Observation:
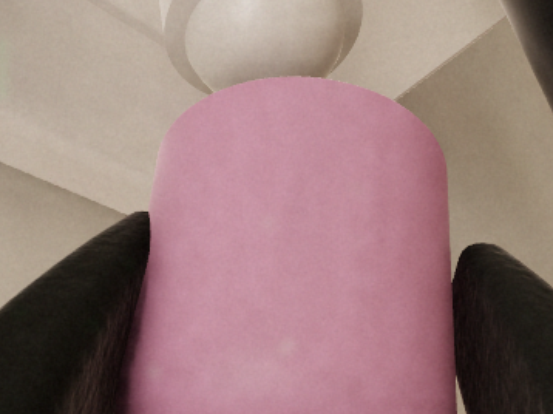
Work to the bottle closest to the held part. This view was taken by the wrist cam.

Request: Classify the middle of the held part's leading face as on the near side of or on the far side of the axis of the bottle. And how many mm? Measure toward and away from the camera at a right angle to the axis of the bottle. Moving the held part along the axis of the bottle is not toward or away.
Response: Near side, 2.6 mm

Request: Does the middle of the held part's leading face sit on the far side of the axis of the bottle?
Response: No

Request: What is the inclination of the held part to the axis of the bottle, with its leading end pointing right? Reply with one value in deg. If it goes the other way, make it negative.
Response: 13
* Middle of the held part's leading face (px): [299, 181]
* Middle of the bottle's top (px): [276, 83]
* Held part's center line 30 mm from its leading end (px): [284, 397]
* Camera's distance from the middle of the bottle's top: 12.0 cm
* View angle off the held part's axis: 51 deg
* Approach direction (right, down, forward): [-0.15, -0.84, 0.53]
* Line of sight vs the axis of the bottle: 45 deg
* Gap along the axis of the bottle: 20.5 mm
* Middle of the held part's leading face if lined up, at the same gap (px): [302, 193]
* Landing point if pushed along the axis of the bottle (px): [273, 69]
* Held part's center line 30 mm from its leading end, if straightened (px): [349, 394]
